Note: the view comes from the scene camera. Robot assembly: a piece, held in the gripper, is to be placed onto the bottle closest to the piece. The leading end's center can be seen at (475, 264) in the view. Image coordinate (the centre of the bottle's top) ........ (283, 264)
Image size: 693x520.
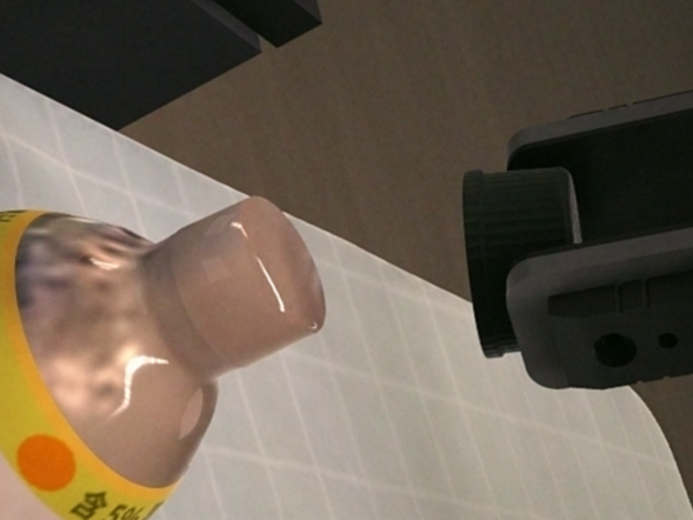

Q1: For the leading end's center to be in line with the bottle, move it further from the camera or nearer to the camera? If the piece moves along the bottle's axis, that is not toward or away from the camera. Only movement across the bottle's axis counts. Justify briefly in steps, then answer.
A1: Leading end at (475, 264), bottle at (283, 264)
Gap along the axis ≈ 27.8 mm
Pushed straight on, it lands at (333, 333)
Its miss has a component of 14.2 px further from the camera
Scale that way ≈ 2.34 px/mm
Offset = 14.2 / 2.34 = 6.1 mm
Answer: nearer

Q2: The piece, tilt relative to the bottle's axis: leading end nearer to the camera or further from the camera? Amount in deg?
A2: 13° nearer

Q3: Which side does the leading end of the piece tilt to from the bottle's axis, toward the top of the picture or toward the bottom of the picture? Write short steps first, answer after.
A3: Leading end at (475, 264)
10 mm back along its center line: (537, 258)
If it were straight, that would be at (529, 239)
The difference has a component of 20.9 px toward the bottom of the picture
At about 6.24 px/mm, that's 20.9 / 6.24 = 3.3 mm
Its back end leans asin(3.3 / 10) = 19° that way, so its leading end points toward the top of the picture
Answer: up

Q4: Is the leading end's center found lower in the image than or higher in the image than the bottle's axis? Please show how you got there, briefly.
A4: Leading end at (475, 264), bottle at (283, 264)
Gap along the axis ≈ 27.8 mm
Pushed straight on, it lands at (333, 333)
Its miss has a component of 83.5 px toward the bottom of the picture
Scale that way ≈ 6.06 px/mm
Offset = 83.5 / 6.06 = 13.8 mm
Answer: lower
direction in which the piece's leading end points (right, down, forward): [-0.98, 0.11, 0.18]
